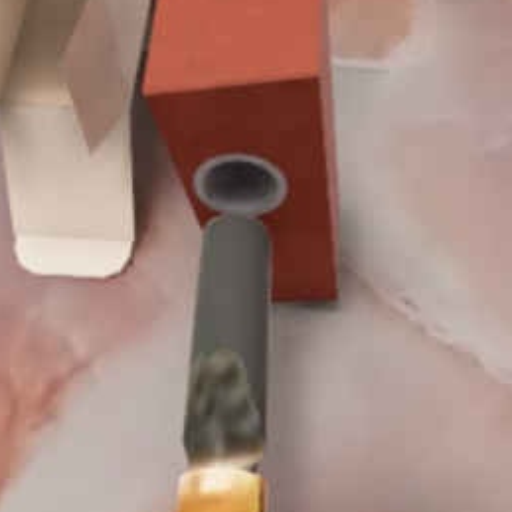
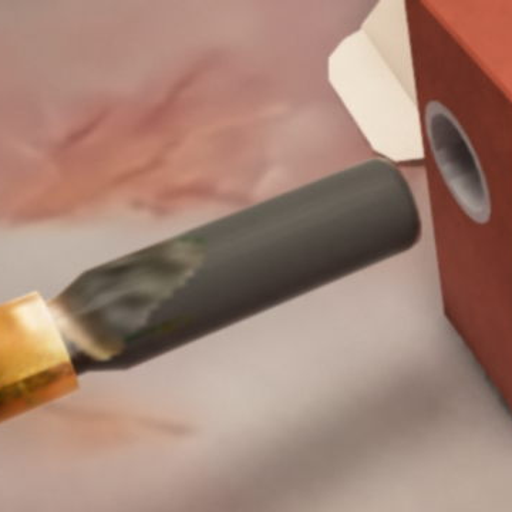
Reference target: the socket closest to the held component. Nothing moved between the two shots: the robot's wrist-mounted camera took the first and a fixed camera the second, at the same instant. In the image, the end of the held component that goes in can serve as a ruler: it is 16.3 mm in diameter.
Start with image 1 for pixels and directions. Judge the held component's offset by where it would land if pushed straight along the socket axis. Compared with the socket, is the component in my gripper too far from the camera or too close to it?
It's too far from the camera.
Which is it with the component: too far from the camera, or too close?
Too far from the camera, 3.6 mm.
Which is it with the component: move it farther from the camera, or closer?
Move it closer to the camera, 3.6 mm.
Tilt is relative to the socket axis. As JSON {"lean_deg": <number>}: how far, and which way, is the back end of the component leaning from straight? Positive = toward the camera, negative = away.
{"lean_deg": 7}
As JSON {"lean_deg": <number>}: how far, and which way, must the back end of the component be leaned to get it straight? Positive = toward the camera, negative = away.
{"lean_deg": -7}
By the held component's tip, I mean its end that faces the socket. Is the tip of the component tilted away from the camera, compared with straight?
Yes
